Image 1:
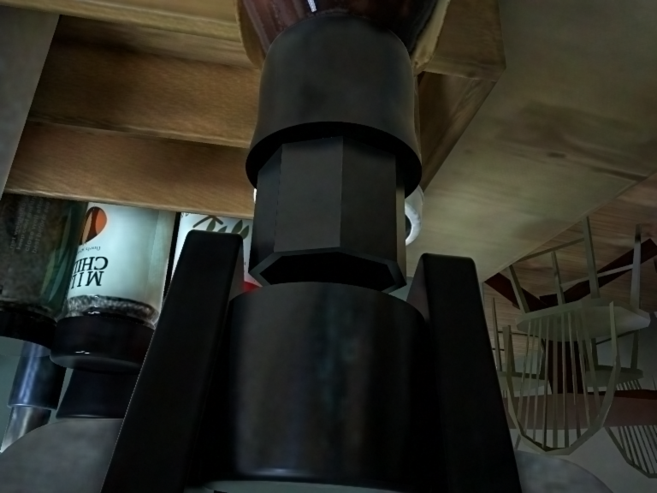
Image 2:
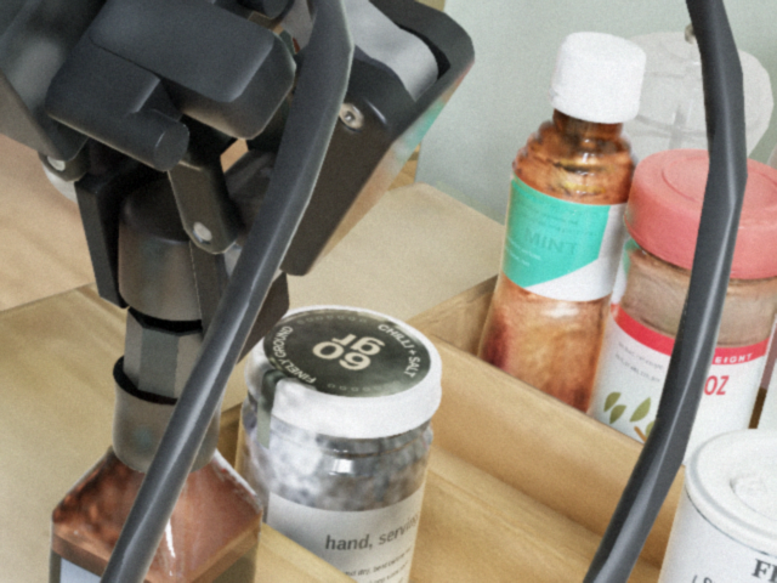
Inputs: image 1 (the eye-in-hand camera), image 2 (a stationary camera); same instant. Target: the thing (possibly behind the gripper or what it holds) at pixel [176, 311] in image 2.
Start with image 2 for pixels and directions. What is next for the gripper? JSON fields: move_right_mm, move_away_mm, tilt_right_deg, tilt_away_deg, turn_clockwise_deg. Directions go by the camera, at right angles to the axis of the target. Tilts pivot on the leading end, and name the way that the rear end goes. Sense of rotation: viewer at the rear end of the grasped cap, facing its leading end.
{"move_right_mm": 0.1, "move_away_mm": 0.6, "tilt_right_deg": 1, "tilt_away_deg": 4, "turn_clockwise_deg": 0}
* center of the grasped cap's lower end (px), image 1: x=324, y=323
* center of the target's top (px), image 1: x=328, y=278
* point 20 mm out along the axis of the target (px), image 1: x=321, y=434
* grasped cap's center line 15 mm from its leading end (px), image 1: x=316, y=445
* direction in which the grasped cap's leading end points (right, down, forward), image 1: [0.06, -0.88, 0.47]
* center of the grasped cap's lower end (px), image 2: x=178, y=287
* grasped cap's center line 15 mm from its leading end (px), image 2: x=181, y=229
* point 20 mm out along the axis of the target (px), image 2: x=183, y=231
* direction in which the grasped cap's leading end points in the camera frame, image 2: [-0.11, 0.84, 0.54]
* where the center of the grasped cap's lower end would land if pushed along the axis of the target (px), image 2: x=176, y=313
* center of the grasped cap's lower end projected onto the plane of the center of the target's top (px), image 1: x=326, y=277
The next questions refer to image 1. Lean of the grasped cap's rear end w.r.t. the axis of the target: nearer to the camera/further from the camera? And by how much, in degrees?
nearer, 4 degrees
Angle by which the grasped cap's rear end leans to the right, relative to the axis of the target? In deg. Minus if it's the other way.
-1
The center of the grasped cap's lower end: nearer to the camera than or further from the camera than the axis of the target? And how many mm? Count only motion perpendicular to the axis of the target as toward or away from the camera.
nearer, 0.6 mm
